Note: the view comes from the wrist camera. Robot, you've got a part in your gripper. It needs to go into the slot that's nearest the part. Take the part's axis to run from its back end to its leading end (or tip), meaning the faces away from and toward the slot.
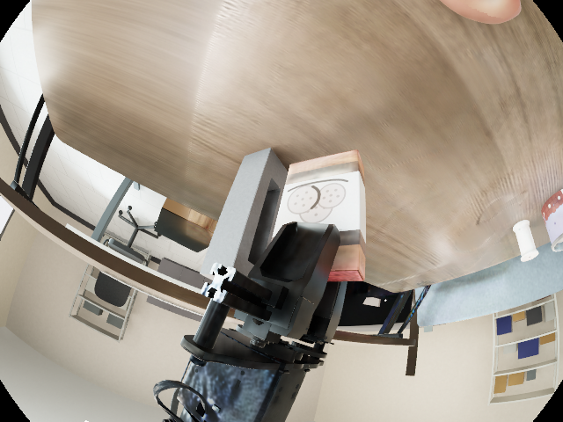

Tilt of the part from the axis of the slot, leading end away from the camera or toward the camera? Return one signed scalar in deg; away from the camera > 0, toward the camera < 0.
-0.7

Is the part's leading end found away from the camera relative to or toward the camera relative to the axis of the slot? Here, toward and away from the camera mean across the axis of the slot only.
Toward

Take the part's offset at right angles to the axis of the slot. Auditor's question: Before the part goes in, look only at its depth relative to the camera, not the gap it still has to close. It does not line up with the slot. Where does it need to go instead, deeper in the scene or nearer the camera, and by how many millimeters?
Deeper in the scene, 30 mm
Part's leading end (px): [284, 216]
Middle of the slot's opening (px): [266, 220]
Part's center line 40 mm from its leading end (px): [351, 207]
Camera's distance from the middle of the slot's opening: 17.9 cm
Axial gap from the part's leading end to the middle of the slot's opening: 34 mm
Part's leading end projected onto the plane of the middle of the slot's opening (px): [241, 221]
